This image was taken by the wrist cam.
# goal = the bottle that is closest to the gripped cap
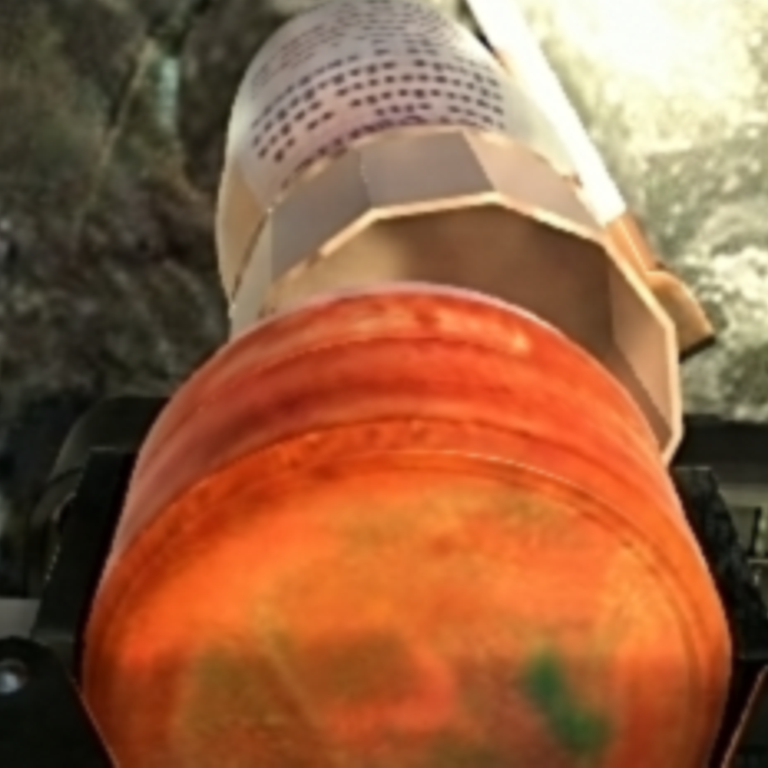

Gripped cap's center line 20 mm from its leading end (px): (402, 599)
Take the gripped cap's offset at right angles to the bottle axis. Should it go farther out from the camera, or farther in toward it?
Farther in toward the camera, 6.5 mm.
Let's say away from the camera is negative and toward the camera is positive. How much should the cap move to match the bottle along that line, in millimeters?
+6.5 mm
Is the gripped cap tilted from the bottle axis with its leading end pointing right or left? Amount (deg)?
5° right
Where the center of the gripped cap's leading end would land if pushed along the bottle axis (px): (393, 472)
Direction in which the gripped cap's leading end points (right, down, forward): [-0.03, -0.37, 0.93]
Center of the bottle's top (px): (458, 413)
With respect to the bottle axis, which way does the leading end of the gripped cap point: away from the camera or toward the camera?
Toward
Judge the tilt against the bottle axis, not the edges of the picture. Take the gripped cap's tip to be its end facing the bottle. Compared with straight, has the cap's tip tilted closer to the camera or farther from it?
Closer to the camera.
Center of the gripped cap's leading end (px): (398, 497)
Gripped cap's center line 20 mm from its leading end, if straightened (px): (412, 580)
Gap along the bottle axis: 7.0 mm
